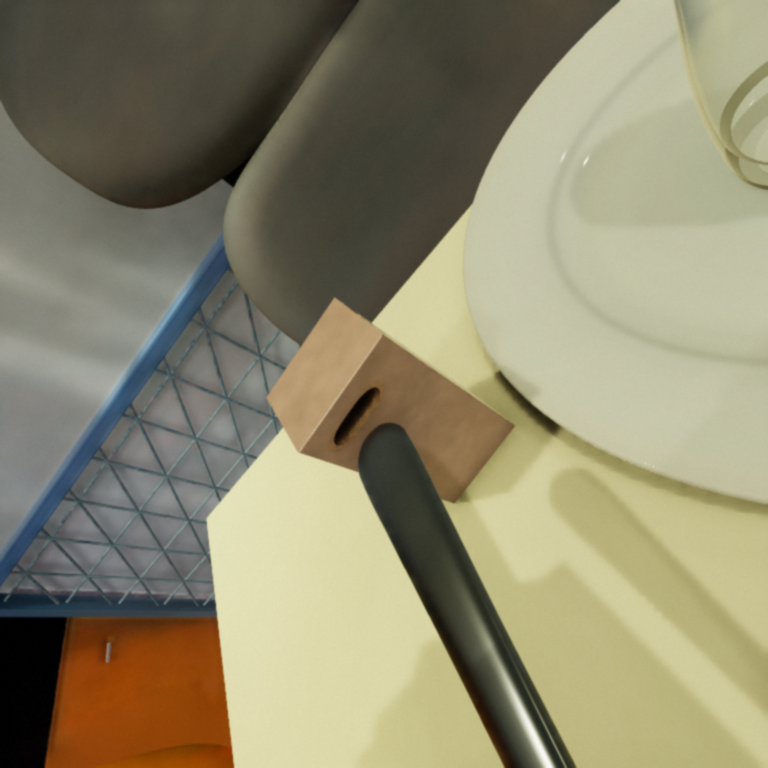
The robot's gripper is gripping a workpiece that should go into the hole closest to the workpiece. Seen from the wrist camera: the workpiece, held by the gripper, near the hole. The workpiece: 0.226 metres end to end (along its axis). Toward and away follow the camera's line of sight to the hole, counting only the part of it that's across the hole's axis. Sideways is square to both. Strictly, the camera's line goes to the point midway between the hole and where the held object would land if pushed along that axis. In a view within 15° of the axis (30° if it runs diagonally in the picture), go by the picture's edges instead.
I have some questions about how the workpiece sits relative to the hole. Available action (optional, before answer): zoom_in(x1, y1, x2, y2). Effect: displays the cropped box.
zoom_in(210, 240, 580, 610)
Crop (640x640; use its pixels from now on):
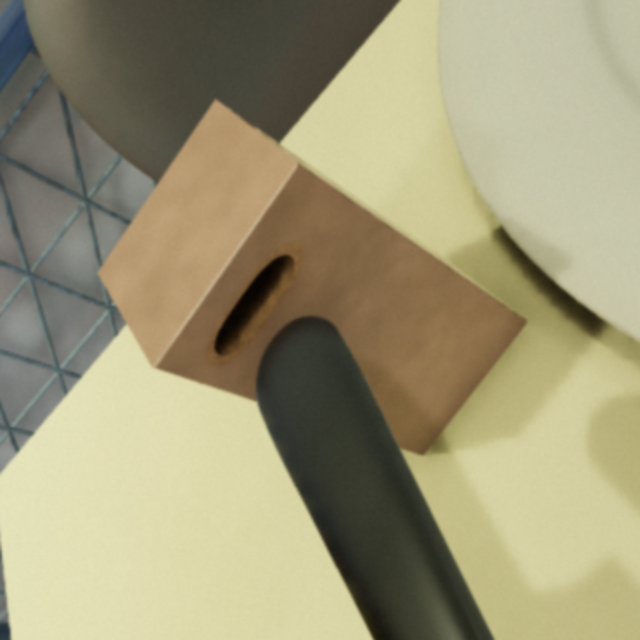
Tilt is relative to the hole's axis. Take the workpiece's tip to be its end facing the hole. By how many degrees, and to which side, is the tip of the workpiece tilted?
9° to the right
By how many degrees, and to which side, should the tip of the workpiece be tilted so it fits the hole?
9° to the left
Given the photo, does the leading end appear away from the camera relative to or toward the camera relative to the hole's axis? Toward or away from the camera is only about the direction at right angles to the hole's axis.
toward
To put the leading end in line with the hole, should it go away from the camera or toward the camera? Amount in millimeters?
1.8 mm away
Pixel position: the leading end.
(278, 333)
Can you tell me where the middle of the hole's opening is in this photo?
(254, 305)
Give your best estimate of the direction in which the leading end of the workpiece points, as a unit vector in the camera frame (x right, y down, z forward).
[-0.35, -0.53, 0.77]
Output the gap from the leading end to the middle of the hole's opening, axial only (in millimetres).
11.8
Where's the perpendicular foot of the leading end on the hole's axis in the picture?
(282, 339)
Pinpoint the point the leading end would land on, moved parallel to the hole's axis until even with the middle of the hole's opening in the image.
(250, 300)
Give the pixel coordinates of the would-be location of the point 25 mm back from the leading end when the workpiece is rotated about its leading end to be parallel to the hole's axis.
(352, 421)
